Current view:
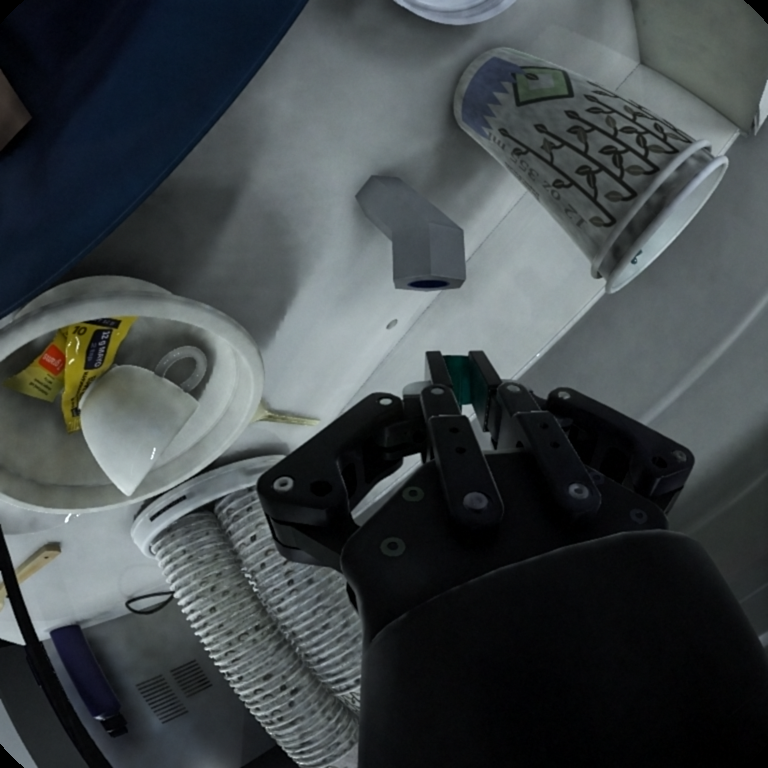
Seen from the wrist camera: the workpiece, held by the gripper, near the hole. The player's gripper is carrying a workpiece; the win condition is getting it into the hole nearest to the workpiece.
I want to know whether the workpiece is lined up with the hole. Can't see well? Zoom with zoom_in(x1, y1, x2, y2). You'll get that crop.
zoom_in(340, 250, 540, 450)
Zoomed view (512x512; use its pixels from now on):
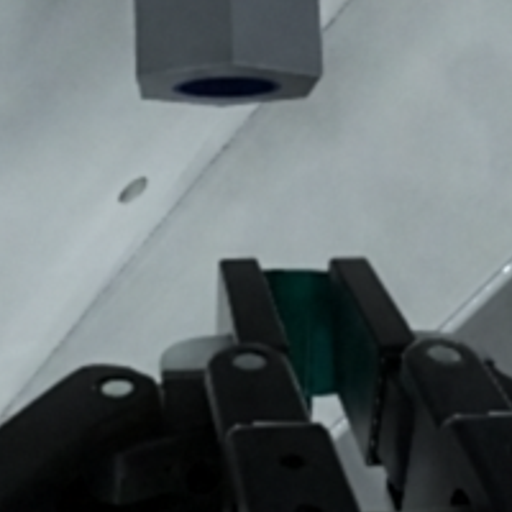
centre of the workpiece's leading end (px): [292, 270]
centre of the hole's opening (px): [227, 88]
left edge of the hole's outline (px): [178, 89]
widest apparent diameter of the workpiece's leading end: 81 px
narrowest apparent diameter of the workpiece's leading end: 3 px
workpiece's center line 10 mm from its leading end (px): [291, 324]
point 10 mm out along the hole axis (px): [228, 138]
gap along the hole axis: 3.55 cm
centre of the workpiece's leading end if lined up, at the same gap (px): [231, 271]
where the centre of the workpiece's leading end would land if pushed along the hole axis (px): [287, 83]
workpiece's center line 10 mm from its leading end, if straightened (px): [293, 324]
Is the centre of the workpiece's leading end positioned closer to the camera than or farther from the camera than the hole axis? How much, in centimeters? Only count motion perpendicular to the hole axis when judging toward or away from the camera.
Can't tell exactly from this view: somewhere between 0.70 cm closer and 0.30 cm farther. I'd look again from closer, or from another side.
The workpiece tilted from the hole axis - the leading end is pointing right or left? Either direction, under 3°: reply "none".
none
